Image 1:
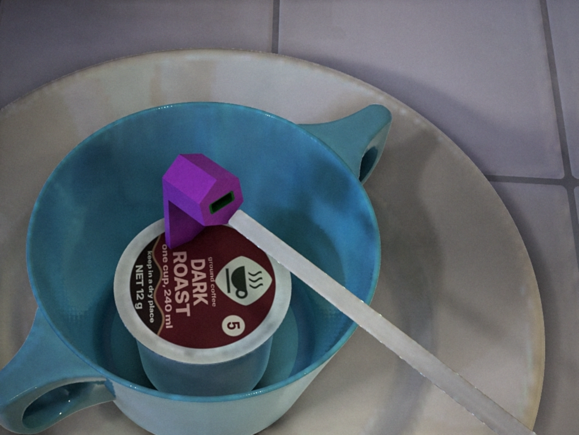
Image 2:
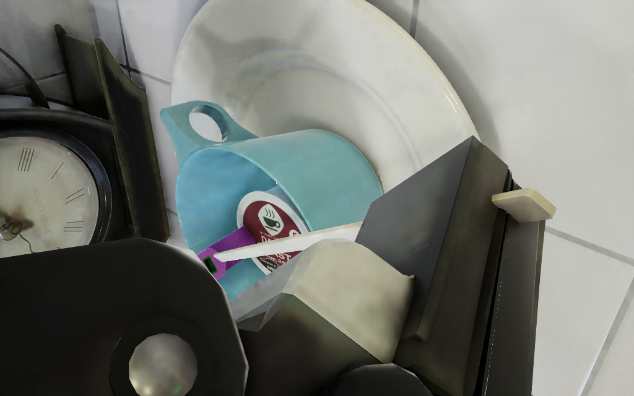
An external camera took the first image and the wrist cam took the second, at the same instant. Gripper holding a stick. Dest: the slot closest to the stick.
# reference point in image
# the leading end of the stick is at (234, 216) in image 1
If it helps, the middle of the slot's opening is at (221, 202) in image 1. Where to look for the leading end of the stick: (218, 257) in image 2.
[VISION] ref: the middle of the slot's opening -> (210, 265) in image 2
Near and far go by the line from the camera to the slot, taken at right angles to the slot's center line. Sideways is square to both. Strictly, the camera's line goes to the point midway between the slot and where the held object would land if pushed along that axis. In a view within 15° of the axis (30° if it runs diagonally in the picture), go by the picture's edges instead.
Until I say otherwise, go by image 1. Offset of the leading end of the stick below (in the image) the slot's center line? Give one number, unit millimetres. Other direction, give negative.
1.1
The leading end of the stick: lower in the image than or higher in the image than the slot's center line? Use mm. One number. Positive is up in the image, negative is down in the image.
-1.1
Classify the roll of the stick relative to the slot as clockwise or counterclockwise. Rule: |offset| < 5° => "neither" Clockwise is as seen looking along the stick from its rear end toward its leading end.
Counterclockwise
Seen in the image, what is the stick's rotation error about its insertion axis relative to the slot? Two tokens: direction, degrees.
anticlockwise 26.9
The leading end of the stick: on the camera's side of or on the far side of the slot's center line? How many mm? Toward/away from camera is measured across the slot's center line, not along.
Far side, 4.1 mm
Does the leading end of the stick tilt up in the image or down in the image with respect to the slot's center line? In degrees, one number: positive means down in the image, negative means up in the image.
-2.1
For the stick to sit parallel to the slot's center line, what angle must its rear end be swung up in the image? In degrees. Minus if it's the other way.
2.1
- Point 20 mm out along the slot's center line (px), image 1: (270, 236)
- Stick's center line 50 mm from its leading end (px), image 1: (362, 316)
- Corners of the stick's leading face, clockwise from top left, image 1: (239, 208), (241, 210), (229, 224), (227, 222)
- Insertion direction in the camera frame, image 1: [-0.64, -0.43, 0.63]
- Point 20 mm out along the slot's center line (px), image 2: (218, 263)
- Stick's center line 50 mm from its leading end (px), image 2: (249, 252)
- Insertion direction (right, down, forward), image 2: [-0.34, 0.15, 0.93]
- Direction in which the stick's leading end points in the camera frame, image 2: [-0.38, 0.14, 0.92]
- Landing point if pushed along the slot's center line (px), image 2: (217, 258)
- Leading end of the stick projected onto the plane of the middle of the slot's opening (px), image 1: (228, 212)
